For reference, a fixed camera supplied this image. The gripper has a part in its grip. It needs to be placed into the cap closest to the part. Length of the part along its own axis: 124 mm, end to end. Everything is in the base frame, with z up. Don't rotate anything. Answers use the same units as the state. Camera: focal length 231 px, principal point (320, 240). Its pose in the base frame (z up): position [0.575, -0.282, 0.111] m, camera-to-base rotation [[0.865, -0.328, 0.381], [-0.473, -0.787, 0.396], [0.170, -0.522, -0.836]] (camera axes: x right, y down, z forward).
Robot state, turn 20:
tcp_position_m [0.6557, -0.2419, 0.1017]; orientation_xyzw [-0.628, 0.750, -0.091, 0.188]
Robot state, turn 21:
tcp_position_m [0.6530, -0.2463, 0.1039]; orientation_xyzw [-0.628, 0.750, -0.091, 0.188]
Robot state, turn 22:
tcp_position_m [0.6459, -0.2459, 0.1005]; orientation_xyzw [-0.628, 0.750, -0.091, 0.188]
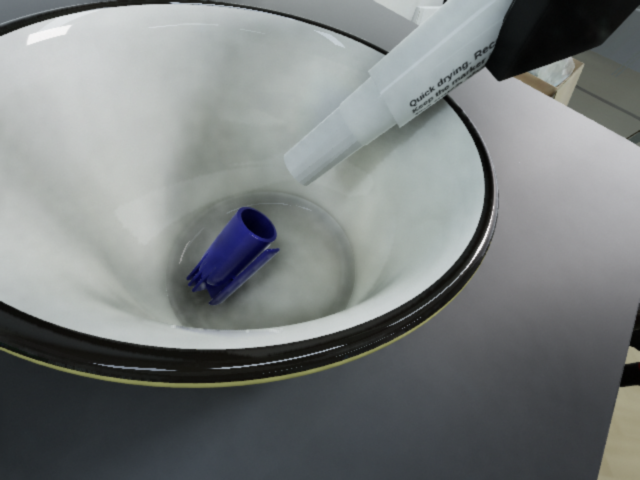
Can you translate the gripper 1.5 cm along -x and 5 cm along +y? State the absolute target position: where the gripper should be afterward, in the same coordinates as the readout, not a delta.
[0.6309, -0.1959, 0.1005]

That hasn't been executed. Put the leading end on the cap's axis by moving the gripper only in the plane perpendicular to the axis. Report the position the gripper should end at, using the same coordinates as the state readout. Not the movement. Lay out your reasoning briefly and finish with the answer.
Now at [0.6459, -0.2459, 0.1005]
Move by [-0.0003, -0.0031, 0.0002]
x: 0.6459 - 0.0003 = 0.6456
y: -0.2459 - 0.0031 = -0.2490
z: 0.1005 + 0.0002 = 0.1007
=> [0.6456, -0.2490, 0.1007]
